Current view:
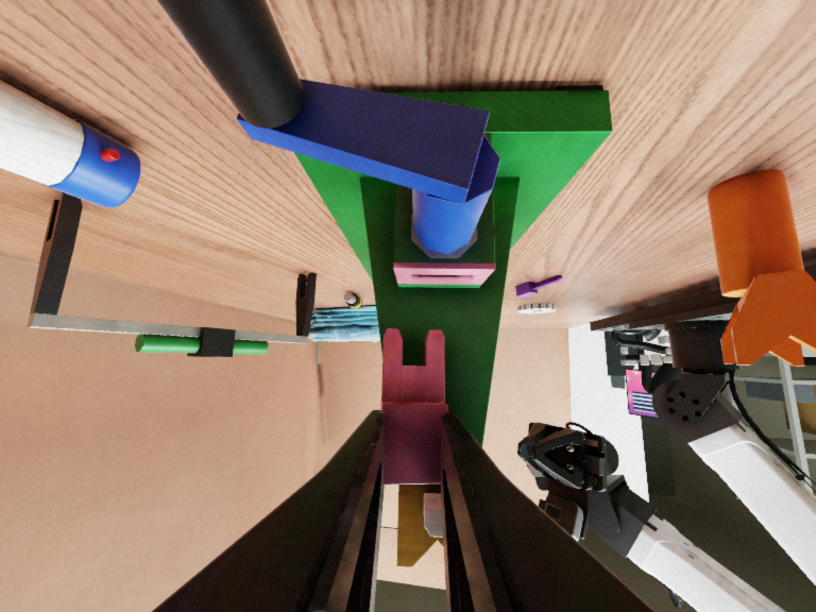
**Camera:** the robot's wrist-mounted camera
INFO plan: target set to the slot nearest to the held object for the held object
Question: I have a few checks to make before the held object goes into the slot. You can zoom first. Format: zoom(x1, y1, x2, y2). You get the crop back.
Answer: zoom(280, 260, 600, 580)
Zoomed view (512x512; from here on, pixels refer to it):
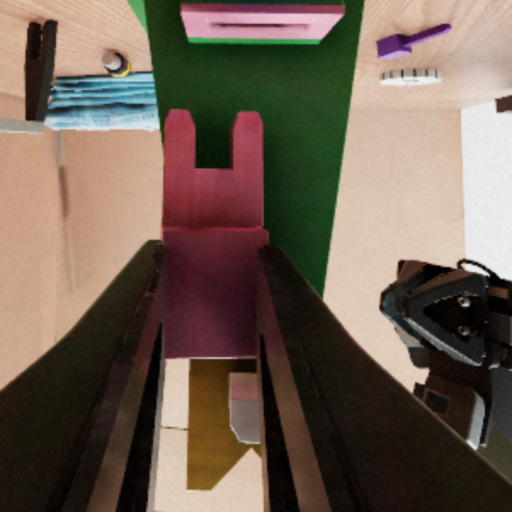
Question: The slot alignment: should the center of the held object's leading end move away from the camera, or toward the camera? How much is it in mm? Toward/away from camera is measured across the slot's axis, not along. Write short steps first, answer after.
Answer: Leading end at (213, 111), slot at (258, 27)
Gap along the axis ≈ 18.4 mm
Pushed straight in, it lands at (215, 25)
Its miss has a component of 1.3 px toward the camera
Scale that way ≈ 1.2 px/mm
Offset = 1.3 / 1.2 = 1.1 mm
Answer: away, 1.1 mm
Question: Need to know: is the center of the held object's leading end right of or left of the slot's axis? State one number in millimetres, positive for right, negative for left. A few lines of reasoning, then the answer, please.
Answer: Leading end at (213, 111), slot at (258, 27)
Gap along the axis ≈ 18.4 mm
Pushed straight in, it lands at (215, 25)
Its miss has a component of 42.9 px left
Scale that way ≈ 4.66 px/mm
Offset = 42.9 / 4.66 = 9.2 mm
Answer: -9.2
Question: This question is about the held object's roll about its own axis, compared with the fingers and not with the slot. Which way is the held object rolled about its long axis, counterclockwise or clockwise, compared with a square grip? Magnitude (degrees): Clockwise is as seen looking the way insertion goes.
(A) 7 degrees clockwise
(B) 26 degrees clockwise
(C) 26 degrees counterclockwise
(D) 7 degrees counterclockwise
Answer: A
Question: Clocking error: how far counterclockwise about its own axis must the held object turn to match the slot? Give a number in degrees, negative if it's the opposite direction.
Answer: 8
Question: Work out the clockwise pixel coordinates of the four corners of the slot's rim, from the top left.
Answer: (209, 23), (309, 24), (304, 31), (209, 30)
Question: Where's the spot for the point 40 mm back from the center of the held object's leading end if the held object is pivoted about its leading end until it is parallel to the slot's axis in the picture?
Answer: (210, 316)
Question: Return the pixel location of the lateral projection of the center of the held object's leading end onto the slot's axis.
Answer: (257, 112)
